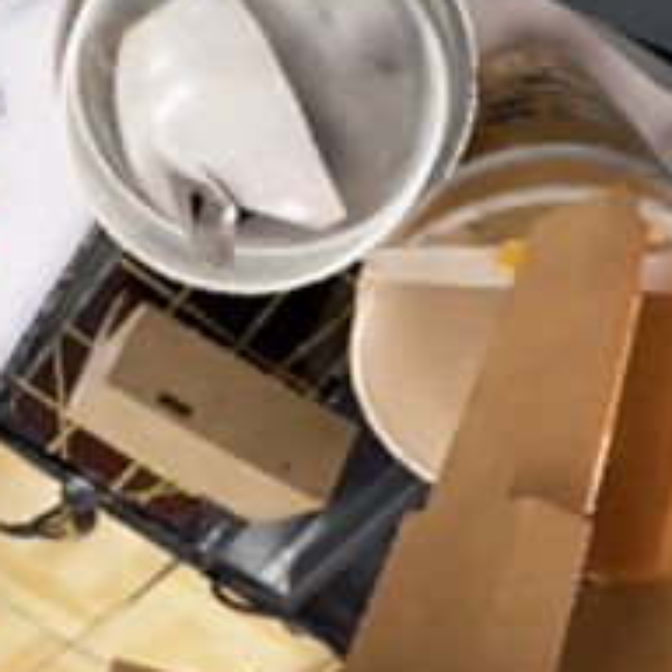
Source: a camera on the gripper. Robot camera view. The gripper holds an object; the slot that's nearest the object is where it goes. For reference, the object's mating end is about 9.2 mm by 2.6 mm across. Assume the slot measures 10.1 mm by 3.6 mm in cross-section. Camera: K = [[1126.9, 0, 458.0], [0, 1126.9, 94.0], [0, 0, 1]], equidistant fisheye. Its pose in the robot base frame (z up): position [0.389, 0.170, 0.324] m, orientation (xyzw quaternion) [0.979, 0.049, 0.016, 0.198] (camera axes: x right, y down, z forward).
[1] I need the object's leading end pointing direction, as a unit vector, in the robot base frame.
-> [-0.39, -0.51, -0.77]

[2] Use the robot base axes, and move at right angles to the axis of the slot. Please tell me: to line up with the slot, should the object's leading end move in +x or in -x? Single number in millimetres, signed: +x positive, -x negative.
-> +1.4

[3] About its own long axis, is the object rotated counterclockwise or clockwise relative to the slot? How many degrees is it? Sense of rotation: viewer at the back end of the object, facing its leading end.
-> 2° counterclockwise

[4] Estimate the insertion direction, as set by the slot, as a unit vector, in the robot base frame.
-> [-0.43, -0.73, -0.54]

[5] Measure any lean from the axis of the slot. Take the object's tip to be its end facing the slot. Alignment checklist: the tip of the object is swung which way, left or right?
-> right

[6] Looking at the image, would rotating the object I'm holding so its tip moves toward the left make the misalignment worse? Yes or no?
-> No

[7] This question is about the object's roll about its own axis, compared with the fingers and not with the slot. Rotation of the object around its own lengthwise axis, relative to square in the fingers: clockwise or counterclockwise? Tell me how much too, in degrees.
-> 2° clockwise

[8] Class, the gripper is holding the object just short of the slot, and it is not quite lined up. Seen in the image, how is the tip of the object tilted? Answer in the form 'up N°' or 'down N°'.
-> up 19°

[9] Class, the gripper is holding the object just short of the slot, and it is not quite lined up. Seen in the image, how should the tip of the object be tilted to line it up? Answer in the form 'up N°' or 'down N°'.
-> down 19°

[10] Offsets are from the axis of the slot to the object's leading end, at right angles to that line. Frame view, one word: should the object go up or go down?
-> down

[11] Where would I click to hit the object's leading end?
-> [373, 263]

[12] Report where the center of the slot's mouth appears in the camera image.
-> [175, 405]

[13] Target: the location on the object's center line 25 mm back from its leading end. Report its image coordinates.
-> [436, 264]

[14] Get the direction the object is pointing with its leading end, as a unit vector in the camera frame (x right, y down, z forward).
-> [-0.45, 0.13, 0.89]

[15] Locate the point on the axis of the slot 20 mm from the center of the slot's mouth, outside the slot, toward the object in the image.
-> [198, 390]

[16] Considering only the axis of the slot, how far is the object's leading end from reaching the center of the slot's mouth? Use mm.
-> Can't tell exactly at this size: roughly 109 to 140 mm. A closer look would settle it.

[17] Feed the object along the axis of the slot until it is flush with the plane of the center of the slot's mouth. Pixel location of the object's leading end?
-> [170, 398]

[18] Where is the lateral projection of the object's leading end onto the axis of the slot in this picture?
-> [381, 273]

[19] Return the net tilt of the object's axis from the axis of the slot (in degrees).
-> 19
